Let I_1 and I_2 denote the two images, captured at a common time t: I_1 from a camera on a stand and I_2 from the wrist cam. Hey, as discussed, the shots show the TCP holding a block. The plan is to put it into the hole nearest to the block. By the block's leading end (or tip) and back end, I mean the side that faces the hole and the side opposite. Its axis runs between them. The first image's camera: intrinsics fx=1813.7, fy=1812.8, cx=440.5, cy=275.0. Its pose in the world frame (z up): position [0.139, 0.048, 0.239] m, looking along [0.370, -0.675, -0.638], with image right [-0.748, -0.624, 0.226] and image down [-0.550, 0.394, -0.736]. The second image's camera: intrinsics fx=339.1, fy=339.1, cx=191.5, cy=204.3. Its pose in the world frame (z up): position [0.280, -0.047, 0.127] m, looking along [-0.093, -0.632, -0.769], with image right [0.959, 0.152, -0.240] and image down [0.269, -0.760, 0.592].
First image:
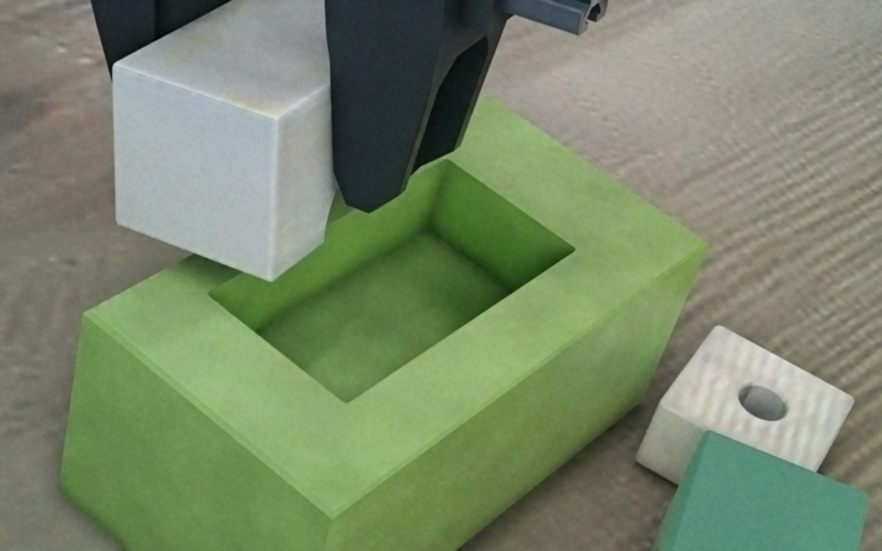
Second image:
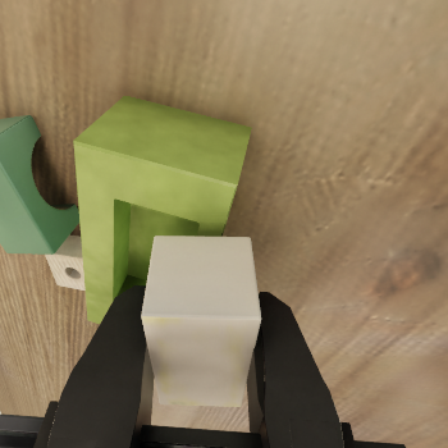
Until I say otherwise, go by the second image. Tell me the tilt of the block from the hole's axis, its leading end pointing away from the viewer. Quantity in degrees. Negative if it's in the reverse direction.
-0.7
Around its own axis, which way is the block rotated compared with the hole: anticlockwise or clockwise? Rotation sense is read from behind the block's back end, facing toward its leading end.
Anticlockwise
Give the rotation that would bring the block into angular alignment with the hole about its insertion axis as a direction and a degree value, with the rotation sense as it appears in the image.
clockwise 9.2 deg
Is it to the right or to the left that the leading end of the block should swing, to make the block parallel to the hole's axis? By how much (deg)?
Right, 12.5°
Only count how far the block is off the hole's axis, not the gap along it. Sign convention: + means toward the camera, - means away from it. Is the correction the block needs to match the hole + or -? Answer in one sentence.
The correction is -.
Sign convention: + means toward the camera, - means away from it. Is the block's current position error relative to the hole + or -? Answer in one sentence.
The error is +.
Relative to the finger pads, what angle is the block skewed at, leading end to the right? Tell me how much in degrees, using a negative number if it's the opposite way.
-2.1
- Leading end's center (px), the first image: (297, 180)
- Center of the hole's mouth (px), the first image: (400, 270)
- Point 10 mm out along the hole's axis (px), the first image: (413, 225)
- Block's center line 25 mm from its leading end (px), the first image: (303, 45)
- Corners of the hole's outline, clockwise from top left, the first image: (205, 293), (446, 157), (577, 249), (346, 404)
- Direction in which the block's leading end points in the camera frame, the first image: [-0.08, 0.85, 0.52]
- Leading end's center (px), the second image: (201, 291)
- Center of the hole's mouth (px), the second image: (149, 268)
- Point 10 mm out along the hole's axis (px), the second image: (140, 288)
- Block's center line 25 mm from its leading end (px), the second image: (200, 359)
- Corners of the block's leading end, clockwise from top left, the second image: (154, 234), (250, 235), (236, 334), (166, 332)
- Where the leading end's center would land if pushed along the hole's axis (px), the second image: (205, 279)
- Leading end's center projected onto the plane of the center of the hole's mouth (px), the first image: (291, 207)
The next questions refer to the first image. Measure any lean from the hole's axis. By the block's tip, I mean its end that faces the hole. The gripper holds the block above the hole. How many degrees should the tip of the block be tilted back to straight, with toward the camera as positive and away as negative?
-8.5°
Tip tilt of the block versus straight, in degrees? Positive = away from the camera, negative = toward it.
-8.5°
